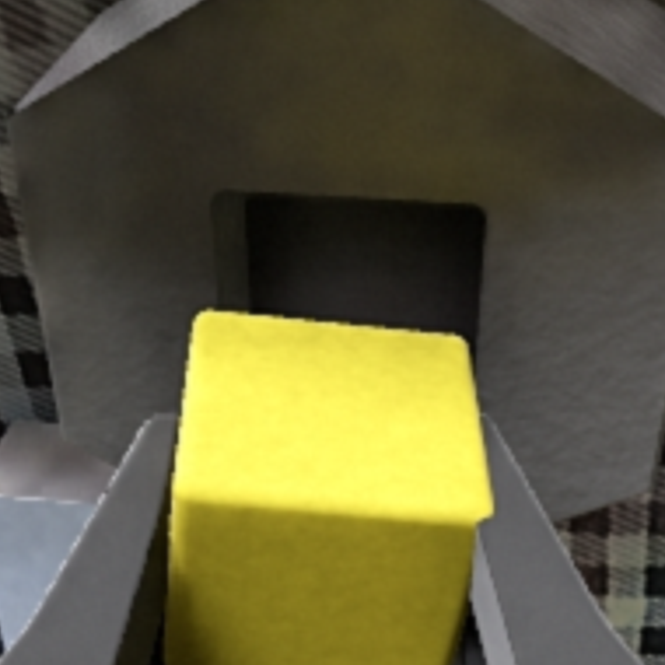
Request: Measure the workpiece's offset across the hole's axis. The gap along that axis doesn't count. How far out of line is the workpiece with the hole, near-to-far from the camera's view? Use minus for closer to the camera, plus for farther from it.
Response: +2.2 mm

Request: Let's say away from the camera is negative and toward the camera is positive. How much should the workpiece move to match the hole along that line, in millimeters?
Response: +2.2 mm

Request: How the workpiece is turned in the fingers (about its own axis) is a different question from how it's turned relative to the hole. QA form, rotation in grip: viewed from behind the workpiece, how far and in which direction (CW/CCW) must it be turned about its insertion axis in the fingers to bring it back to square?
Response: 8° CCW

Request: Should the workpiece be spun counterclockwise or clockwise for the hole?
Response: Counterclockwise

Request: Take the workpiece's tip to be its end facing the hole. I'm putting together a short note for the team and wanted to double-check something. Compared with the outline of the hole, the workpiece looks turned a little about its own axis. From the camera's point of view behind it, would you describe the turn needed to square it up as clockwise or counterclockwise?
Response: Counterclockwise

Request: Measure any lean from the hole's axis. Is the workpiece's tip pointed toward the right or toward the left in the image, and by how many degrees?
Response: Toward the left, 9°
